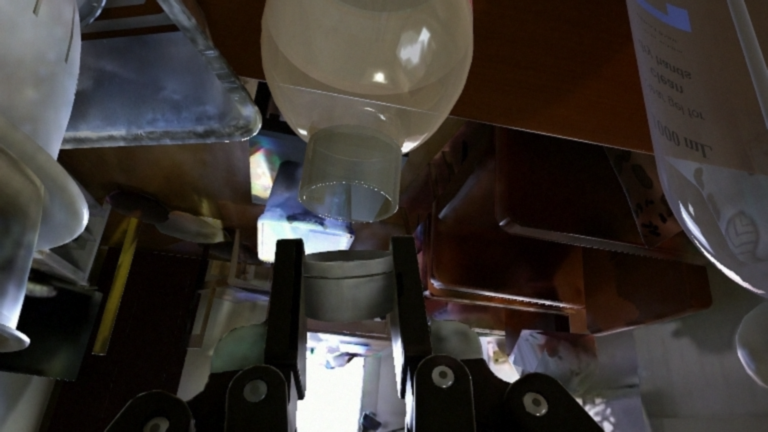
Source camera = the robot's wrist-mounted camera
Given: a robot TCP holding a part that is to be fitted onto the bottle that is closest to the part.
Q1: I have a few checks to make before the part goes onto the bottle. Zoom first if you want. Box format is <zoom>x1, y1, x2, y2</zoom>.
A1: <zoom>220, 100, 430, 310</zoom>
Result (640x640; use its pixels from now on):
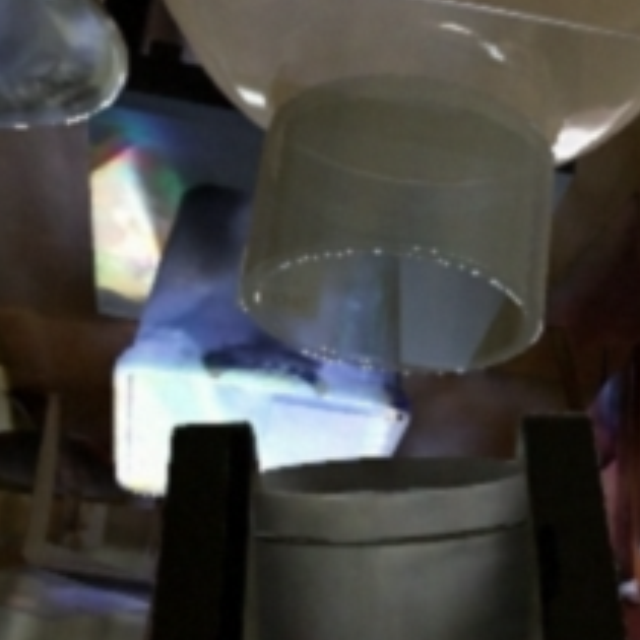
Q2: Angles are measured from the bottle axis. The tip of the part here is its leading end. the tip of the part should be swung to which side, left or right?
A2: right
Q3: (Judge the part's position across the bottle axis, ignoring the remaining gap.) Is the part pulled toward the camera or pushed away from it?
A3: pushed
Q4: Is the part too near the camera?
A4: No
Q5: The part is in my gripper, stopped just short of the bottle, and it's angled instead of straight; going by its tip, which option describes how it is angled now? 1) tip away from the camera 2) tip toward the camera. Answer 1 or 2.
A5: 2
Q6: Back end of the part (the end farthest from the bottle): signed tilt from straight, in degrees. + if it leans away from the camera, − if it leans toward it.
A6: 26.3°
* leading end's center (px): (386, 473)
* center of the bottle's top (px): (391, 315)
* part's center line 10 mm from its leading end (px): (390, 583)
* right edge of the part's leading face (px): (534, 466)
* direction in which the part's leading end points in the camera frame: [-0.04, -1.00, -0.05]
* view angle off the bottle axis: 65.3°
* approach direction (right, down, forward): [0.08, -0.91, 0.40]
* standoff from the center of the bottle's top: 10 mm
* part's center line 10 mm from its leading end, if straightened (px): (373, 581)
